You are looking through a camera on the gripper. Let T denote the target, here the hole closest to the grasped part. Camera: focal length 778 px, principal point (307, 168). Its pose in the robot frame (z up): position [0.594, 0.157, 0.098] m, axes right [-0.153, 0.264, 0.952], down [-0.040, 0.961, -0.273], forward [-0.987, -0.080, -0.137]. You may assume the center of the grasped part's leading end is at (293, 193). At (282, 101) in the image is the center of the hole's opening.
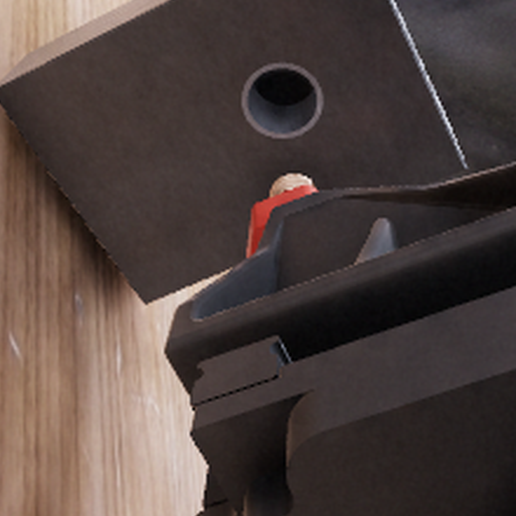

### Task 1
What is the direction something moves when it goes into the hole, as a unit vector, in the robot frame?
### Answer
[-0.86, -0.51, 0.00]
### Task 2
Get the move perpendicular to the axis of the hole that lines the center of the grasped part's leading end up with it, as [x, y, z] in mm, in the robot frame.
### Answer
[11.4, -19.5, 4.4]
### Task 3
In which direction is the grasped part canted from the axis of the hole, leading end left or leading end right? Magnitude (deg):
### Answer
Unclear from this view: somewhere between 22° left and 8° right. A closer look or another angle would help.
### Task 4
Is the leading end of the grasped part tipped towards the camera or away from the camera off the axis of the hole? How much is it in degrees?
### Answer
Hard to tell from this view: somewhere between 1° towards and 30° away. A closer look or another angle would help.
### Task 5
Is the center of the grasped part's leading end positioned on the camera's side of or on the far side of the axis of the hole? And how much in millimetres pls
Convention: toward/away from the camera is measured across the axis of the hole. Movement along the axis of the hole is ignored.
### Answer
far side, 22.6 mm
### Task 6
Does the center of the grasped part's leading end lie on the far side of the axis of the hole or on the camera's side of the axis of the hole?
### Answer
far side
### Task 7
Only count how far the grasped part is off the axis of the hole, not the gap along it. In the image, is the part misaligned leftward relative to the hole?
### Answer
No
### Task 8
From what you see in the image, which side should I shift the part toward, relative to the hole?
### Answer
The left
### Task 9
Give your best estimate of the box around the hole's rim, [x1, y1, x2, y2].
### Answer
[247, 68, 317, 133]
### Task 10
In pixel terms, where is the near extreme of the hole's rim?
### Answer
(283, 68)
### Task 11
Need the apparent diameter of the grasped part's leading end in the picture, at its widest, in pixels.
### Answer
47 px
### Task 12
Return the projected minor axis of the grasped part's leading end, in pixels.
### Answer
42 px
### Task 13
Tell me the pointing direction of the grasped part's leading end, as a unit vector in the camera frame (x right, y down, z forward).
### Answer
[-0.08, -0.40, 0.91]
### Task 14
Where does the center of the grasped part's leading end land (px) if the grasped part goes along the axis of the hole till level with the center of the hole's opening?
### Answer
(293, 181)
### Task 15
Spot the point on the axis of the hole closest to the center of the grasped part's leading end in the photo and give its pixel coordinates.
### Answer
(281, 112)
